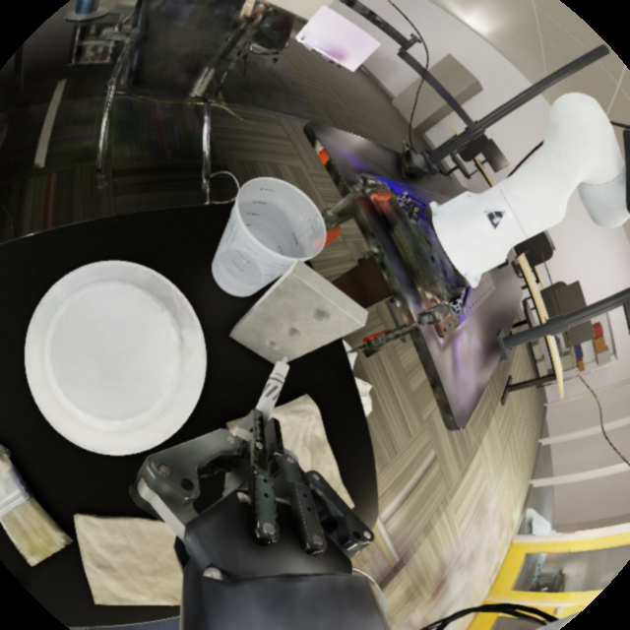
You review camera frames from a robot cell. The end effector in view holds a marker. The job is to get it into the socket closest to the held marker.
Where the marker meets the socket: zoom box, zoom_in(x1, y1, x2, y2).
zoom_in(240, 310, 340, 410)
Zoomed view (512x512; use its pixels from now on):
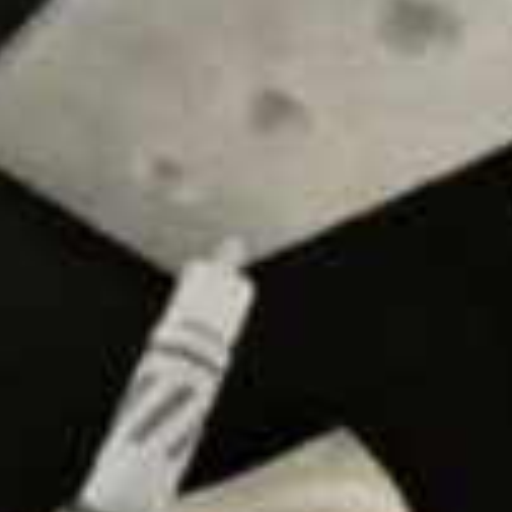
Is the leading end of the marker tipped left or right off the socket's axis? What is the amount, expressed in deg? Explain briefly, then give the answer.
Leading end at [237, 240]
30 mm back along its center line: [165, 408]
If it were straight, that would be at [163, 408]
The difference has a component of 1.5 px right
At about 6.84 px/mm, that's 1.5 / 6.84 = 0.2 mm
Its rear end leans asin(0.2 / 30) = 0° that way
=> 0°
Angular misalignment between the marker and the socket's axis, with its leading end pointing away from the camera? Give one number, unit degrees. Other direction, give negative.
0
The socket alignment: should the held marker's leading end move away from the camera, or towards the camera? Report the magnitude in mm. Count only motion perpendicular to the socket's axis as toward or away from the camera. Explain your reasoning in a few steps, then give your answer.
Leading end at [237, 240], socket at [271, 114]
Gap along the axis ≈ 26.0 mm
Pushed straight in, it lands at [295, 109]
Its miss has a component of 14.1 px towards the camera
Scale that way ≈ 2.99 px/mm
Offset = 14.1 / 2.99 = 4.7 mm
=> Away, 4.7 mm
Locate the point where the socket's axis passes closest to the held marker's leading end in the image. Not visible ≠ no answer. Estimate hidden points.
[213, 243]
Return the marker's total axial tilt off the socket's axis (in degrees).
0°
